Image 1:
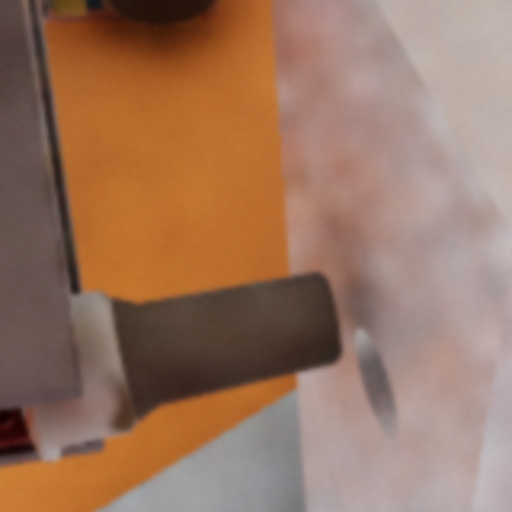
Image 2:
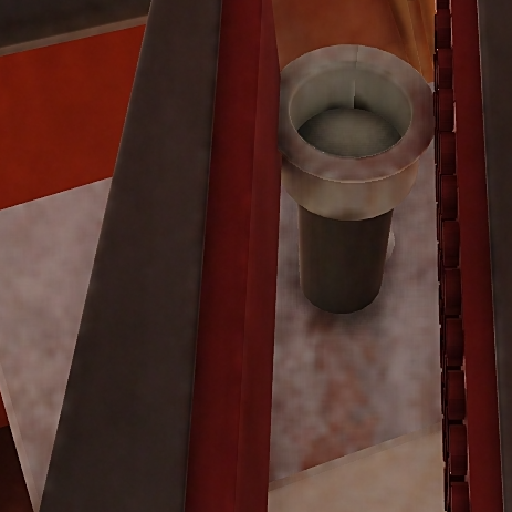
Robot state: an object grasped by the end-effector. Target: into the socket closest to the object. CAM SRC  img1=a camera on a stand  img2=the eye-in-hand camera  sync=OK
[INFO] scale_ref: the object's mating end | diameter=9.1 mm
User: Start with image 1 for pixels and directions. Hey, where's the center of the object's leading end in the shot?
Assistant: [333, 316]
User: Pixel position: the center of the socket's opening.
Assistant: [376, 384]
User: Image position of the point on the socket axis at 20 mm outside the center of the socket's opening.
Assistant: [159, 453]
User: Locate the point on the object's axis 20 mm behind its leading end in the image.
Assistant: [111, 362]
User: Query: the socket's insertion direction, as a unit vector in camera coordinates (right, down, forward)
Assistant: [0.95, -0.31, 0.10]
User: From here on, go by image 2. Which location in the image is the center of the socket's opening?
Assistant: [345, 241]
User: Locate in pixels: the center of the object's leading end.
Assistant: [340, 282]
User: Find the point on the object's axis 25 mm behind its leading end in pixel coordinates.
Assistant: [349, 124]
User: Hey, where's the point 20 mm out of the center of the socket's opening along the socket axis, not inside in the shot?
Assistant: [336, 101]
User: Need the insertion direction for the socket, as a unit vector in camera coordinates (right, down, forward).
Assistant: [0.04, 0.70, 0.71]
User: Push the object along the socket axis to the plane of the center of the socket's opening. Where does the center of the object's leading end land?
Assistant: [341, 292]
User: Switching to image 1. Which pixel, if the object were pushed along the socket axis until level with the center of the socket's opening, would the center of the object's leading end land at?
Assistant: [350, 311]
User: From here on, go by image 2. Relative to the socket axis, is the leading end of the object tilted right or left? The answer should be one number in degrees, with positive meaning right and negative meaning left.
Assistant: -4
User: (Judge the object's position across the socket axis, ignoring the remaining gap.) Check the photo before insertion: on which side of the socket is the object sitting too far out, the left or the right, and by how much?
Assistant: The left, 0.8 mm
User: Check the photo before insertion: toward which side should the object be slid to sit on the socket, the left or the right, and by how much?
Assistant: The right, 0.8 mm
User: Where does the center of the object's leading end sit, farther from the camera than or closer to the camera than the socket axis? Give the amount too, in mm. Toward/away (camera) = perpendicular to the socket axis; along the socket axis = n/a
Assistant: Closer, 6.8 mm
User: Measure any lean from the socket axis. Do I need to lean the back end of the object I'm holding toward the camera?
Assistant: No.
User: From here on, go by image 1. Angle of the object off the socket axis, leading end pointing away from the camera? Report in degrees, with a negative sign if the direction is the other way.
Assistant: -6
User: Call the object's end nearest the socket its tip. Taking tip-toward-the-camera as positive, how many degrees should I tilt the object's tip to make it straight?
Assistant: -6 degrees
